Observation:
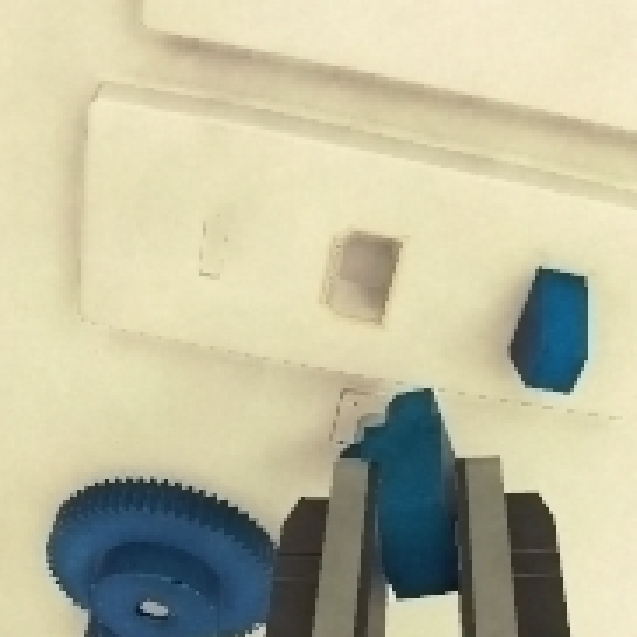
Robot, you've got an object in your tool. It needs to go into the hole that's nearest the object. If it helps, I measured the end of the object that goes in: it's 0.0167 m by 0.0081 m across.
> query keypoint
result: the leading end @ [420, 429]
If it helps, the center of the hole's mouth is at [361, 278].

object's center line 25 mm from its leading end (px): [418, 548]
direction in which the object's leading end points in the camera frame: [0.03, -0.55, 0.84]
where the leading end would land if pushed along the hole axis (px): [420, 301]
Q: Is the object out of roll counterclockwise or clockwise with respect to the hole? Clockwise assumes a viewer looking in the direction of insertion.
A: counterclockwise
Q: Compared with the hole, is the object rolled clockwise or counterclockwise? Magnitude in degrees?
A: counterclockwise, 28°
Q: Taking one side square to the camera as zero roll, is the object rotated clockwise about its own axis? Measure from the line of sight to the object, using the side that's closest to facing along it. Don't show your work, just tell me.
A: no
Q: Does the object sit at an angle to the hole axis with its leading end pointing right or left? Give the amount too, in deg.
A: right, 1°
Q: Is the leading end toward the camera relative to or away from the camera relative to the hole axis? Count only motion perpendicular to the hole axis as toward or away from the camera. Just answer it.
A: away
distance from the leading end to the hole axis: 12.1 mm
